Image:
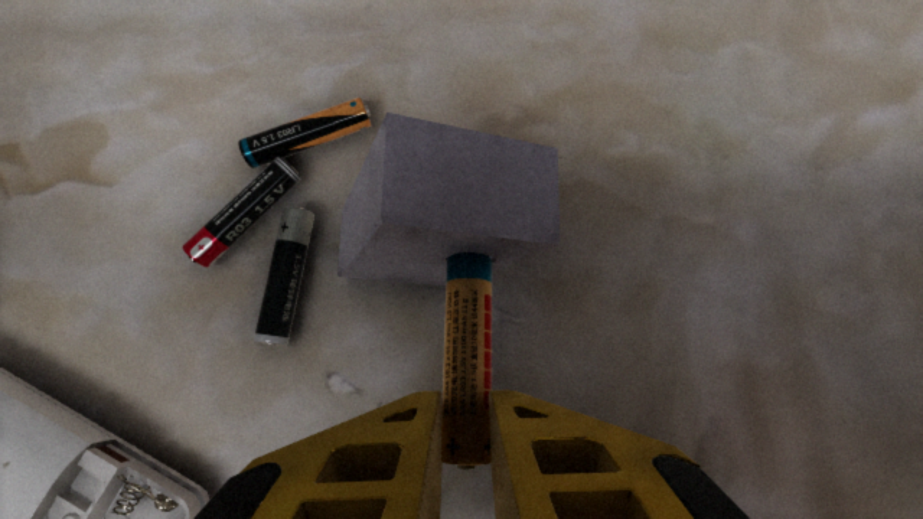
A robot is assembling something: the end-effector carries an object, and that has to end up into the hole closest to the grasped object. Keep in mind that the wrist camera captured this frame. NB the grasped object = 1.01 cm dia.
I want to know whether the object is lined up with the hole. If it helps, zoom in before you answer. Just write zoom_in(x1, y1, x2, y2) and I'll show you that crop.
zoom_in(350, 200, 600, 450)
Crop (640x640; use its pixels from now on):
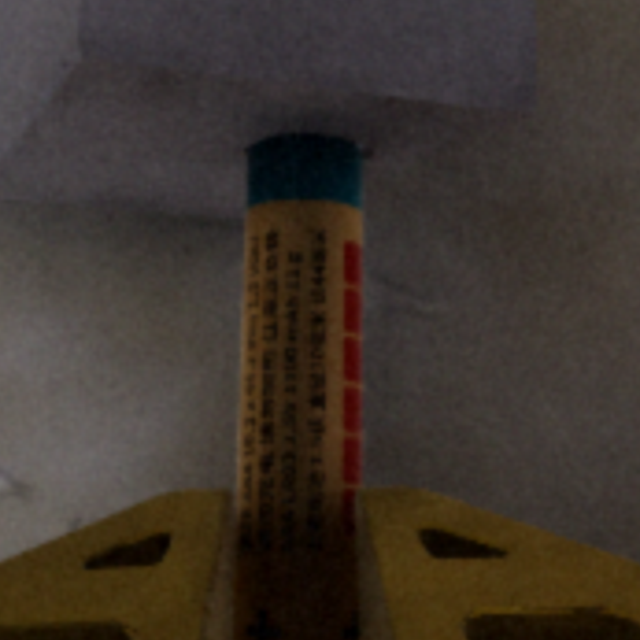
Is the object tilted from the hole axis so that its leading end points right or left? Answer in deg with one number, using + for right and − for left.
0
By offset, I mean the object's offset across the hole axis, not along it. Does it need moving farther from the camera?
Yes.
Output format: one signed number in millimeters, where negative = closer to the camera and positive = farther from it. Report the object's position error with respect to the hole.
-7
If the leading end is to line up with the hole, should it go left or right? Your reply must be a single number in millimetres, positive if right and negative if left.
0
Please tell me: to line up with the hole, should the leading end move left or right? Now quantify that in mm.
0 mm
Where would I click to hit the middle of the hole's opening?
(309, 152)
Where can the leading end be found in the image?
(305, 145)
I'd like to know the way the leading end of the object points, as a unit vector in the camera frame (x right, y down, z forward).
[0.02, -0.95, 0.30]
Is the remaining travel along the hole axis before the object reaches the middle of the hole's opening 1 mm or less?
Yes
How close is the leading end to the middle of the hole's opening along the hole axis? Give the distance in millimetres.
1 mm
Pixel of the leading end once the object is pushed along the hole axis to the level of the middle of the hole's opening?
(305, 135)
